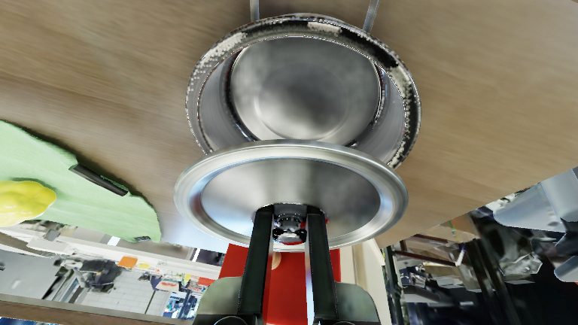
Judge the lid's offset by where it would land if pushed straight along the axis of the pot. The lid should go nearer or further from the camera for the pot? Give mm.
Nearer, 21.3 mm.
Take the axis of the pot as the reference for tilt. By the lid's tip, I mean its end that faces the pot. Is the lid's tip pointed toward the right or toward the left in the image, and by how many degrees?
Toward the left, 5°
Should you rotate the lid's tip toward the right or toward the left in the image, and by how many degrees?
Toward the right, 5°
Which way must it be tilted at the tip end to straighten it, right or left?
right
